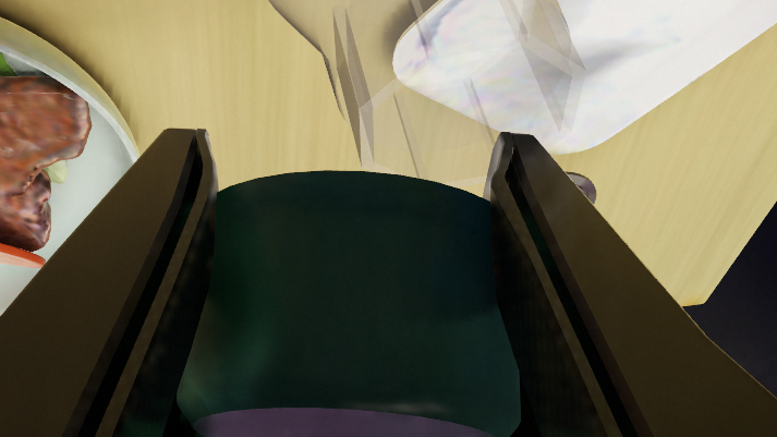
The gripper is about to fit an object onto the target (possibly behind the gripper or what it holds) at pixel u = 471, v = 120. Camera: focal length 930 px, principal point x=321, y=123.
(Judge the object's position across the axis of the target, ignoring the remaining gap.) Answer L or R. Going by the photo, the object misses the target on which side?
L

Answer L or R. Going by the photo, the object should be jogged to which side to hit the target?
R

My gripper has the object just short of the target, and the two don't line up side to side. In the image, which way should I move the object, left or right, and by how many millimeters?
Right, 15 mm

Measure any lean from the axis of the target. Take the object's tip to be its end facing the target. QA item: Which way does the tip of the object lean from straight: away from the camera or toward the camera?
The tip leans 9° toward the camera.

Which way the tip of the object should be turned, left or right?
It should be turned to the left.

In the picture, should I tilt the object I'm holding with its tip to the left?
Yes

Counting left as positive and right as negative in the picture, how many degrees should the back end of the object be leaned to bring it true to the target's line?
-16°
